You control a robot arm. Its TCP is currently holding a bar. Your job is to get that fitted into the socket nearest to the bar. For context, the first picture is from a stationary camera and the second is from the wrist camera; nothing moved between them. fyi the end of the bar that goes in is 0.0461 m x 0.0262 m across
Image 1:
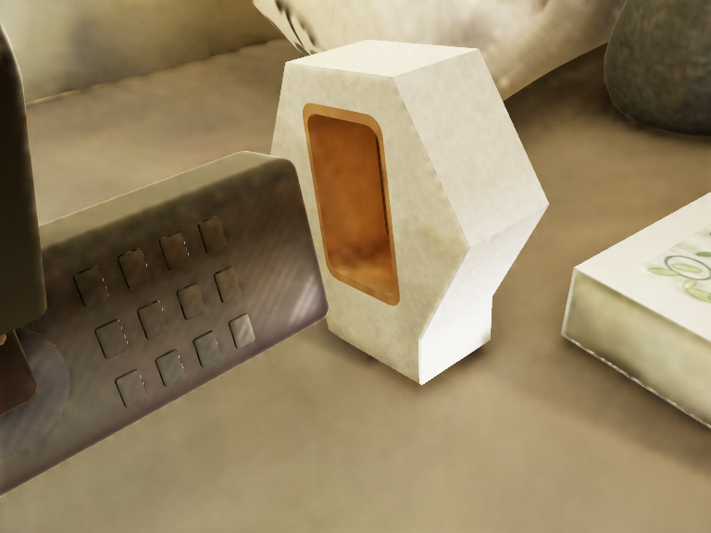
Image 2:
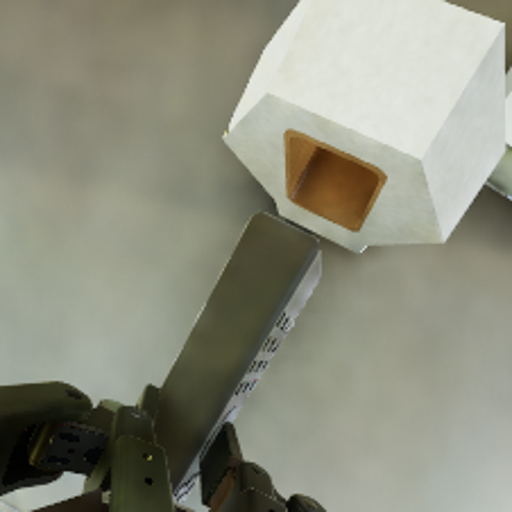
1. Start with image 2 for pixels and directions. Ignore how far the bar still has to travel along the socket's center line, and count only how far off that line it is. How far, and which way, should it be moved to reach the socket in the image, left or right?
1 mm right
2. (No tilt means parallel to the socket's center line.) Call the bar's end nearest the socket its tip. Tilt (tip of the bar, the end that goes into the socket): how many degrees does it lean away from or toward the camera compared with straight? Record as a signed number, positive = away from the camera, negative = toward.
-1.5°
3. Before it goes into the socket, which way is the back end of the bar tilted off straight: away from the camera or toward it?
The back end is tilted 1.5° away from the camera.
